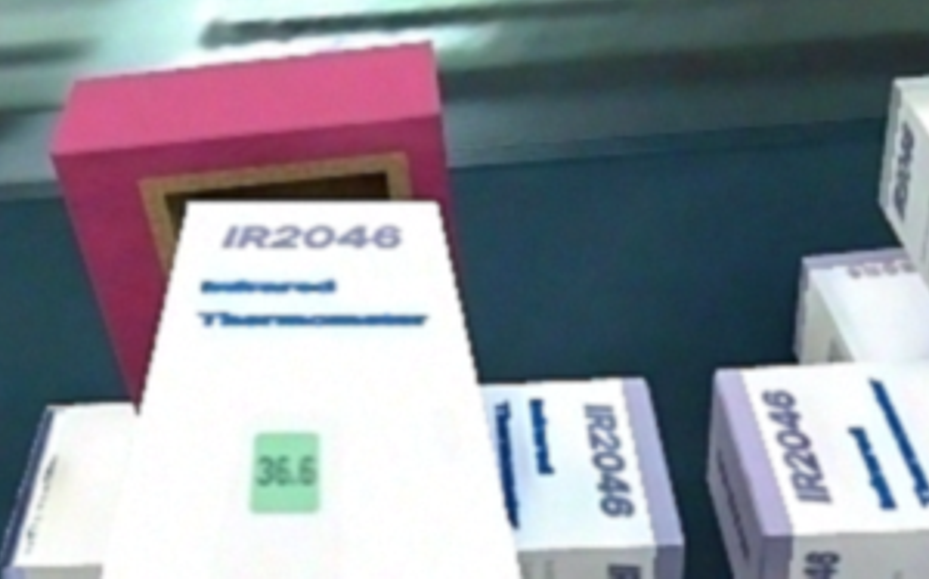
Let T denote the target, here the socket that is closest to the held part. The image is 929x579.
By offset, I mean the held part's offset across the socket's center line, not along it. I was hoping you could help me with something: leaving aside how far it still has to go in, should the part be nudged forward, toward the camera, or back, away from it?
back

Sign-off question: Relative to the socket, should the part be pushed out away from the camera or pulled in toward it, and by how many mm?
Out away from the camera, 13.9 mm

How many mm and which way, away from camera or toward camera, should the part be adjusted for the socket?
13.9 mm away from the camera.

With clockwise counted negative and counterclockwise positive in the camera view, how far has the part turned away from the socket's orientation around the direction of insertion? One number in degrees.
-8°

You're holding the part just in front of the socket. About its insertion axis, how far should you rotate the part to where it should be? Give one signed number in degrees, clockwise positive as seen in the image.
-8°

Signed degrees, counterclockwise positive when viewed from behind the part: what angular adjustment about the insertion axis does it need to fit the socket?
+8

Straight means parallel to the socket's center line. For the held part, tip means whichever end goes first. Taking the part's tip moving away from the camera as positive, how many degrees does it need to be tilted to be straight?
-14°

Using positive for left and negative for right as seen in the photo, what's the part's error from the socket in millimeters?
-4.7 mm
